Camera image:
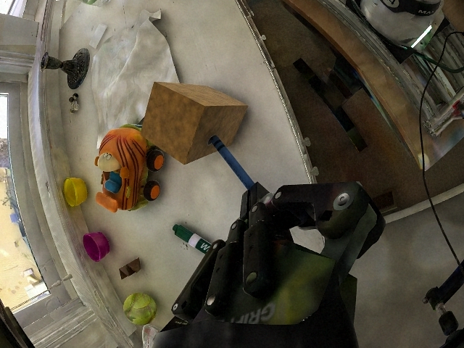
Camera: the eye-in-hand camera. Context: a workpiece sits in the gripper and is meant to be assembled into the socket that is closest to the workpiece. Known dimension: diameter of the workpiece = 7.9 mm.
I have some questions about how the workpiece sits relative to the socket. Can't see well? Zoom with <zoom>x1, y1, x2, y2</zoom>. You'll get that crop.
<zoom>170, 80, 270, 180</zoom>
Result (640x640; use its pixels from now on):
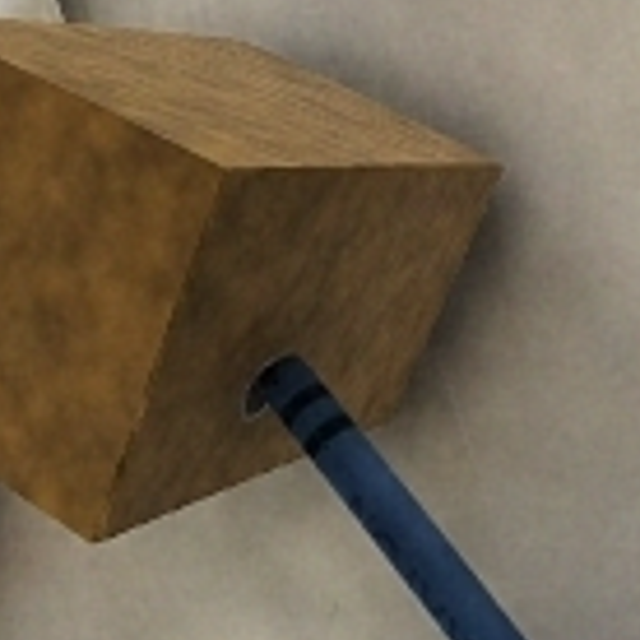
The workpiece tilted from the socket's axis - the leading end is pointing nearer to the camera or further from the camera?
further
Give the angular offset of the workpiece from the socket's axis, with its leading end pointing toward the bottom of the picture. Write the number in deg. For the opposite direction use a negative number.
-20
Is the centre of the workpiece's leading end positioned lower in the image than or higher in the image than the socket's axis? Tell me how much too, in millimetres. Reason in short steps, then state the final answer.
Leading end at (278, 370), socket at (263, 388)
Gap along the axis ≈ 1.7 mm
Pushed straight in, it lands at (268, 365)
Its miss has a component of 22.8 px toward the top of the picture
Scale that way ≈ 7.13 px/mm
Offset = 22.8 / 7.13 = 3.2 mm
=> higher, 3.2 mm
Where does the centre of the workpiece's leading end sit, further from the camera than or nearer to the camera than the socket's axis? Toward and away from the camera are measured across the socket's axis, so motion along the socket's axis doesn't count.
nearer
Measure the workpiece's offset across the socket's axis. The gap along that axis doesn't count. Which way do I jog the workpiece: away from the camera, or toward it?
away
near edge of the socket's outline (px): (252, 382)
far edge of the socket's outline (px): (273, 394)
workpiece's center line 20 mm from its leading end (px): (361, 477)
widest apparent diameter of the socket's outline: 62 px
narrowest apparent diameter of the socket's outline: 24 px
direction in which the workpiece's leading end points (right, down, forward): [-0.59, -0.77, 0.25]
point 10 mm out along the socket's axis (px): (320, 422)
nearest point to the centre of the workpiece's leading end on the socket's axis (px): (273, 394)
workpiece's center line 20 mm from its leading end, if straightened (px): (396, 440)
